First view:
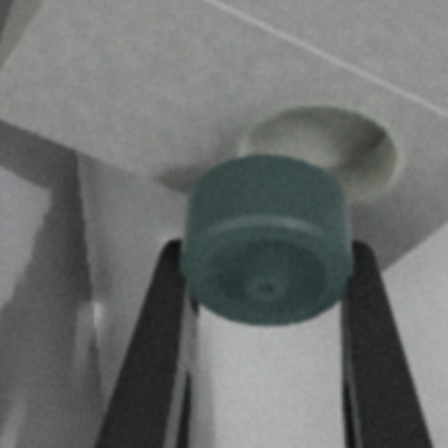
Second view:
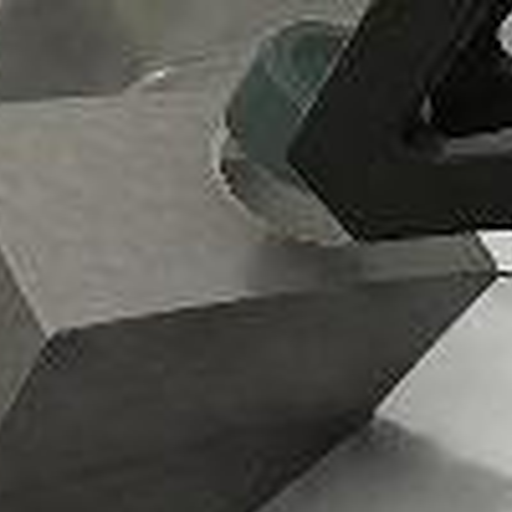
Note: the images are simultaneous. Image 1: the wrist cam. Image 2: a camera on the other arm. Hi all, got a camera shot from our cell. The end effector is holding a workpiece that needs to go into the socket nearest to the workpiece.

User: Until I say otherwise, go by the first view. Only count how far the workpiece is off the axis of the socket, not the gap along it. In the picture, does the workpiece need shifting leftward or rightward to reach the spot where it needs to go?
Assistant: It needs shifting rightward.
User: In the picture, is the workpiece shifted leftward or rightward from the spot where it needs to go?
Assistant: It's shifted leftward.
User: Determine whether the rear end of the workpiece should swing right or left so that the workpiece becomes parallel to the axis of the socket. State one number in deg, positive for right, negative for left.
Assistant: -1
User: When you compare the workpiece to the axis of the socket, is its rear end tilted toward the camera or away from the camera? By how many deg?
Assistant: 4 degrees toward
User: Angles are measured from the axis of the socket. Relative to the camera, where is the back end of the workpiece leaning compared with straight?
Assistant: Toward the camera
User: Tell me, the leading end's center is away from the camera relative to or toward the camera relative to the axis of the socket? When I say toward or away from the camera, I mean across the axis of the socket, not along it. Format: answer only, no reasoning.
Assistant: Toward
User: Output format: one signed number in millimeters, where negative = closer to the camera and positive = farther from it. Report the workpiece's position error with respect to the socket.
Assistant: -2
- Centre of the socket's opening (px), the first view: (316, 159)
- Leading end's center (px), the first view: (267, 207)
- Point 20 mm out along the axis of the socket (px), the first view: (318, 289)
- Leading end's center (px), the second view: (306, 142)
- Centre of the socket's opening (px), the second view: (300, 180)
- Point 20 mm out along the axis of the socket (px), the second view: (389, 67)
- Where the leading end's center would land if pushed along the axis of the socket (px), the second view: (266, 195)
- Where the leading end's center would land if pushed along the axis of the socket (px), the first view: (269, 150)
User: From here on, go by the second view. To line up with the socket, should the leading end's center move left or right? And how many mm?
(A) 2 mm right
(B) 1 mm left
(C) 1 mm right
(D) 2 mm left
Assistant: A
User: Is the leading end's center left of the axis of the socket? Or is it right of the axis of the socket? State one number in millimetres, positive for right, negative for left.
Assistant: -2
